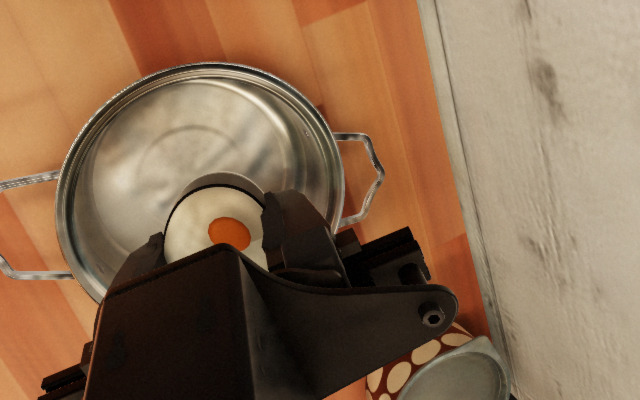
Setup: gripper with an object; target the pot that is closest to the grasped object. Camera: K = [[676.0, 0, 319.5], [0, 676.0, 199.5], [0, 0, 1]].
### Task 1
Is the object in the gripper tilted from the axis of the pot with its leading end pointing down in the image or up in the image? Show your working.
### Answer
Leading end at (227, 228)
10 mm back along its center line: (226, 237)
If it were straight, that would be at (236, 241)
The difference has a component of 4.5 px up in the image
At about 2.98 px/mm, that's 4.5 / 2.98 = 1.5 mm
Its back end leans asin(1.5 / 10) = 9° that way, so its leading end points down in the image
Answer: down
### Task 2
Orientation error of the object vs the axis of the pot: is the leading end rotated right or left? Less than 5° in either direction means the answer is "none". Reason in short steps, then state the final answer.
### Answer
Leading end at (227, 228)
10 mm back along its center line: (226, 237)
If it were straight, that would be at (236, 241)
The difference has a component of 8.9 px left
At about 3.25 px/mm, that's 8.9 / 3.25 = 2.7 mm
Its back end leans asin(2.7 / 10) = 16° that way, so its leading end points right
Answer: right
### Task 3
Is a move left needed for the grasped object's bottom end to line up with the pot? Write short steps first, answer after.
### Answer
Leading end at (227, 228), pot at (211, 208)
Gap along the axis ≈ 16.5 mm
Pushed straight in, it lands at (215, 209)
Its miss has a component of 4.2 px right
Scale that way ≈ 2.94 px/mm
Offset = 4.2 / 2.94 = 1.4 mm
Answer: yes
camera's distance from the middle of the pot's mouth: 23.1 cm
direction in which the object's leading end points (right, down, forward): [-0.10, -0.23, 0.97]
